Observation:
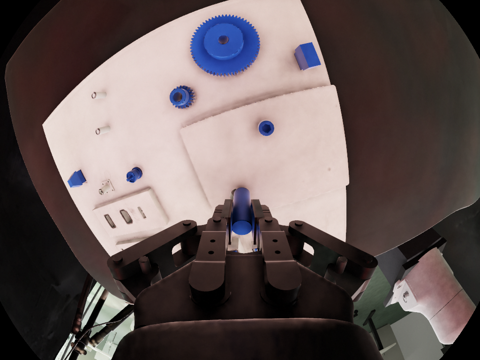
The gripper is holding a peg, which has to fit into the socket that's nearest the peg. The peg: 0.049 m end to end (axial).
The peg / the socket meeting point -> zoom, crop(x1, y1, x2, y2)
crop(180, 150, 280, 250)
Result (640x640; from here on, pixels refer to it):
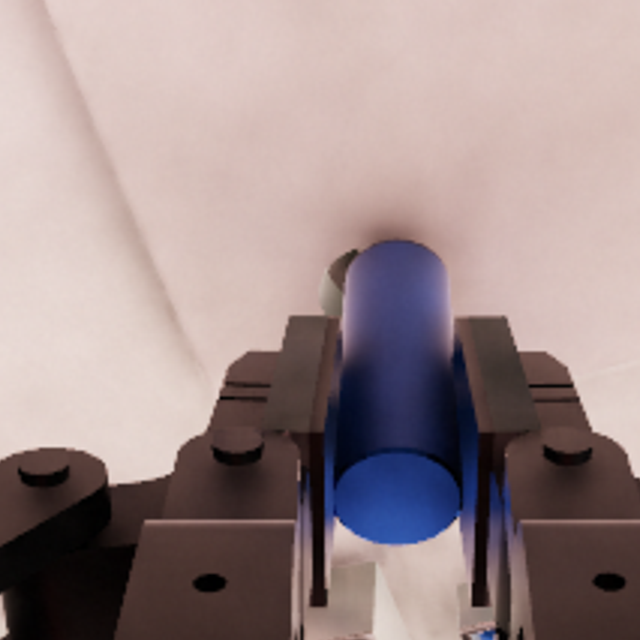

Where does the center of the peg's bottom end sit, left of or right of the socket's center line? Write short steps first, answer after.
Leading end at (397, 282), socket at (374, 296)
Gap along the axis ≈ 2.3 mm
Pushed straight in, it lands at (397, 276)
Its miss has a component of 22.7 px right
Scale that way ≈ 6.45 px/mm
Offset = 22.7 / 6.45 = 3.5 mm
Answer: Right

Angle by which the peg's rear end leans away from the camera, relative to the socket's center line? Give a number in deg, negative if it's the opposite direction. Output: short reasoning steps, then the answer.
Leading end at (397, 282)
30 mm back along its center line: (397, 402)
If it were straight, that would be at (395, 389)
The difference has a component of 13.1 px farther from the camera
At about 6.37 px/mm, that's 13.1 / 6.37 = 2.1 mm
Its rear end leans asin(2.1 / 30) = 4° that way, so its leading end points closer to the camera
Answer: 4

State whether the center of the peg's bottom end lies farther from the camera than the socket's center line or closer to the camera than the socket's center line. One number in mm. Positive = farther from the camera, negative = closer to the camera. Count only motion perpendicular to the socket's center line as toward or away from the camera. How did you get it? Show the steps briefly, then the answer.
Leading end at (397, 282), socket at (374, 296)
Gap along the axis ≈ 2.3 mm
Pushed straight in, it lands at (397, 276)
Its miss has a component of 21.0 px closer to the camera
Scale that way ≈ 5.69 px/mm
Offset = 21.0 / 5.69 = 3.7 mm
Answer: -3.7
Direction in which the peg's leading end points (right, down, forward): [0.01, -0.46, 0.89]
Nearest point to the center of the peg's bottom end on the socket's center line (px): (373, 303)
